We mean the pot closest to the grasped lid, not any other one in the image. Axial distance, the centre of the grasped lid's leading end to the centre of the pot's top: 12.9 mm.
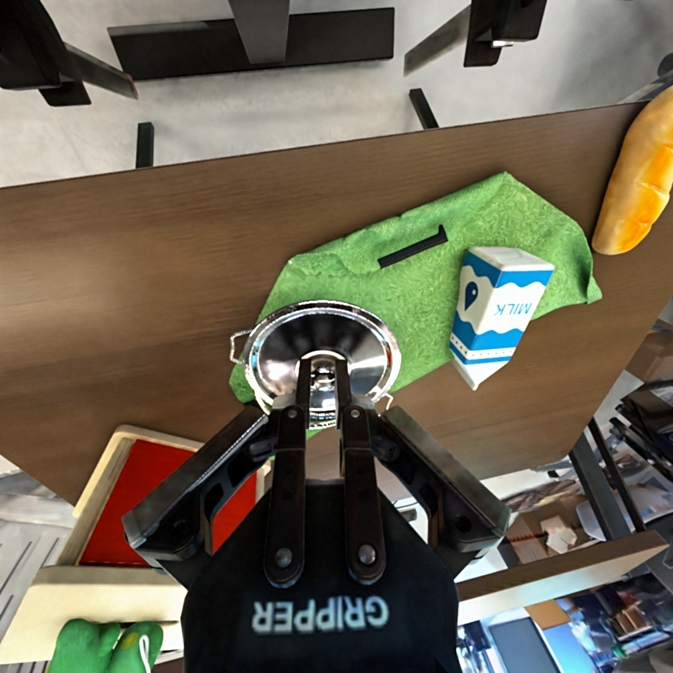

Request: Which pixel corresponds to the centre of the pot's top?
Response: (321, 386)
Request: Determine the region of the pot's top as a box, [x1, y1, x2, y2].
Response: [252, 330, 385, 429]
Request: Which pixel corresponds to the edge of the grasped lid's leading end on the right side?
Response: (400, 358)
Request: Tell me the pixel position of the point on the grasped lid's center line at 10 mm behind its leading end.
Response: (322, 377)
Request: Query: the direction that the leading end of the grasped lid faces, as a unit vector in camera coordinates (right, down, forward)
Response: [-0.04, -0.60, 0.80]
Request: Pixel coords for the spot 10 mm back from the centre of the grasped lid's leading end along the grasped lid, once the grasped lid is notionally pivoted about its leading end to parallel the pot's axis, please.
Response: (325, 377)
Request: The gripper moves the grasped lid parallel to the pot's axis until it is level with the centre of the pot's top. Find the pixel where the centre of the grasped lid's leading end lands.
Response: (320, 354)
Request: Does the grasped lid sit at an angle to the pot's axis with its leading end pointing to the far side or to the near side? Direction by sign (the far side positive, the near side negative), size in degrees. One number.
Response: -1.0
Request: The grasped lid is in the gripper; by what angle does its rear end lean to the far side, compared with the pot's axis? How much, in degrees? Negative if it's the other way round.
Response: 1.0
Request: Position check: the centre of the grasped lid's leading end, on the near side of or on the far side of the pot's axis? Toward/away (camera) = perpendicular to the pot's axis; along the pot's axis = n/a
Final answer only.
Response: Near side
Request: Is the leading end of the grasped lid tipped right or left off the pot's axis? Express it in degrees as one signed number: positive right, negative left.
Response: 8.0
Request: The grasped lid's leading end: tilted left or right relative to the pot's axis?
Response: Right
